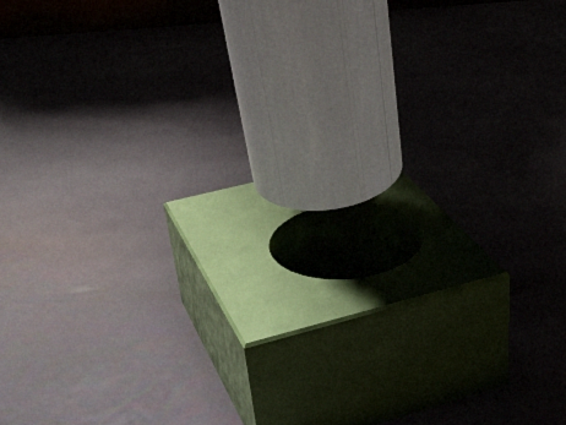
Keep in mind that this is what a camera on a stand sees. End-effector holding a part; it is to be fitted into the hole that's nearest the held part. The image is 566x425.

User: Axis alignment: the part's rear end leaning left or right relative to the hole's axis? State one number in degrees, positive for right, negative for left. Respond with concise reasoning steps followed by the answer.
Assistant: Lower end at [327, 170]
30 mm back along its center line: [306, 21]
If it were straight, that would be at [313, 16]
The difference has a component of 7.5 px left
At about 5.65 px/mm, that's 7.5 / 5.65 = 1.3 mm
Its rear end leans asin(1.3 / 30) = 2° that way, so its lower end points right
Answer: -2
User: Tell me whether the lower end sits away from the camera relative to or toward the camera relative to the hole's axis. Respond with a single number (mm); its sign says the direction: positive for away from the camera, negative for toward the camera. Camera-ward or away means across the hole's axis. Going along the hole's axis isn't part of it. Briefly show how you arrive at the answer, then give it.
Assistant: Lower end at [327, 170], hole at [346, 238]
Gap along the axis ≈ 10.6 mm
Pushed straight in, it lands at [332, 219]
Its miss has a component of 20.9 px away from the camera
Scale that way ≈ 2.45 px/mm
Offset = 20.9 / 2.45 = 8.5 mm
Answer: +8.5
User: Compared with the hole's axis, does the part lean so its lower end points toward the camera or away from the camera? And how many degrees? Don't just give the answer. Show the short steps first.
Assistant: Lower end at [327, 170]
30 mm back along its center line: [306, 21]
If it were straight, that would be at [313, 16]
The difference has a component of 3.5 px toward the camera
At about 1.82 px/mm, that's 3.5 / 1.82 = 1.9 mm
Its rear end leans asin(1.9 / 30) = 4° that way, so its lower end points away from the camera
Answer: Away, 4°
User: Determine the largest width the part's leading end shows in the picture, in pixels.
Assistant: 149 px
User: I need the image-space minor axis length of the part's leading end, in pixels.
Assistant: 74 px
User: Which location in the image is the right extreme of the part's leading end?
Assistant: [401, 161]
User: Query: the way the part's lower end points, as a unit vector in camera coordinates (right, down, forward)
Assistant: [0.10, 0.77, 0.63]
